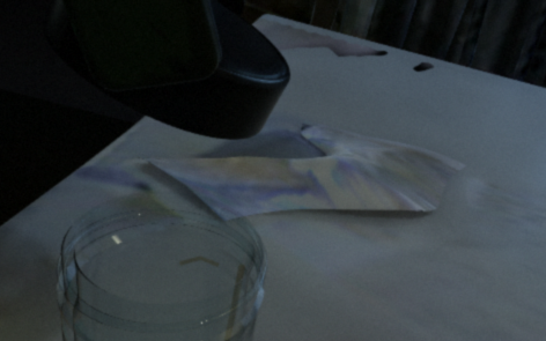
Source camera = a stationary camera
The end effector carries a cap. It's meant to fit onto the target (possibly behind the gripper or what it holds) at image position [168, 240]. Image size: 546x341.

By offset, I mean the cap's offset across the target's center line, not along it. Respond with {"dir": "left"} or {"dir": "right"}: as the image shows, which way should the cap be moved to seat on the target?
{"dir": "right"}

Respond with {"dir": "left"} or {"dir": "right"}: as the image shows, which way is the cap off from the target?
{"dir": "left"}

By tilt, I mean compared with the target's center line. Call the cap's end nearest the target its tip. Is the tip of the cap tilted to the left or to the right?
The tip is tilted to the left.

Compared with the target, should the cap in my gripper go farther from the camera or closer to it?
It should go closer to the camera.

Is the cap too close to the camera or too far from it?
Too far
